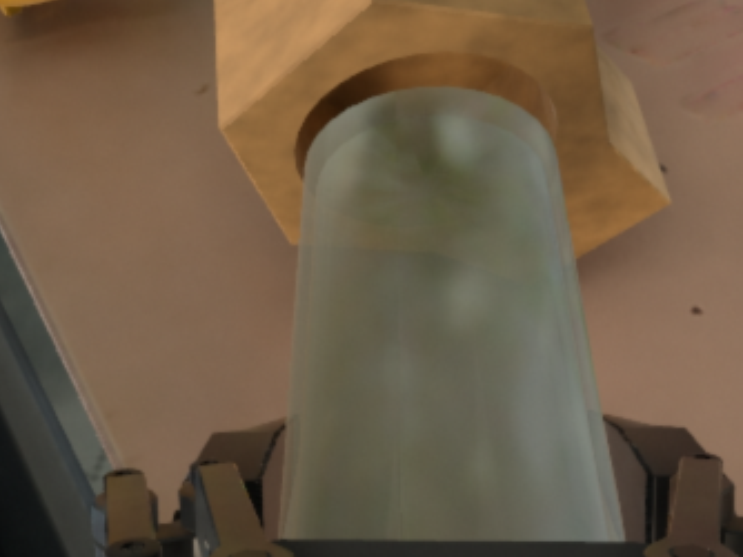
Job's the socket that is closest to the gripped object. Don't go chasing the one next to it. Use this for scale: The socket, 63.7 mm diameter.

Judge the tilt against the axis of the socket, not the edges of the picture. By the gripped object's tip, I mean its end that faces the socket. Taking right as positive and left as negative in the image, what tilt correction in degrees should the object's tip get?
-5.6°

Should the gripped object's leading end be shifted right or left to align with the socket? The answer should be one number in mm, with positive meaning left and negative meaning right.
0

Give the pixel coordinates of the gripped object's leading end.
(430, 174)

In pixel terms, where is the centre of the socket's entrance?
(426, 147)

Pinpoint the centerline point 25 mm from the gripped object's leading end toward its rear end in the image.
(435, 260)

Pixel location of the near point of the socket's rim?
(410, 55)

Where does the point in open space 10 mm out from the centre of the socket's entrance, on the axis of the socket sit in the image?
(432, 180)

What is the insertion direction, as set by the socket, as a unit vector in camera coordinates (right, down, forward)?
[-0.12, -0.81, 0.57]

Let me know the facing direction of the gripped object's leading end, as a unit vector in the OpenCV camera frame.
[-0.02, -0.82, 0.57]

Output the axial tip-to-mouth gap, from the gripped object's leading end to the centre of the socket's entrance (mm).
8

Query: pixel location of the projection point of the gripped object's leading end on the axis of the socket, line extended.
(431, 172)

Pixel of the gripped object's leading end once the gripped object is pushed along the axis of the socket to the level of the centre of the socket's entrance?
(426, 149)
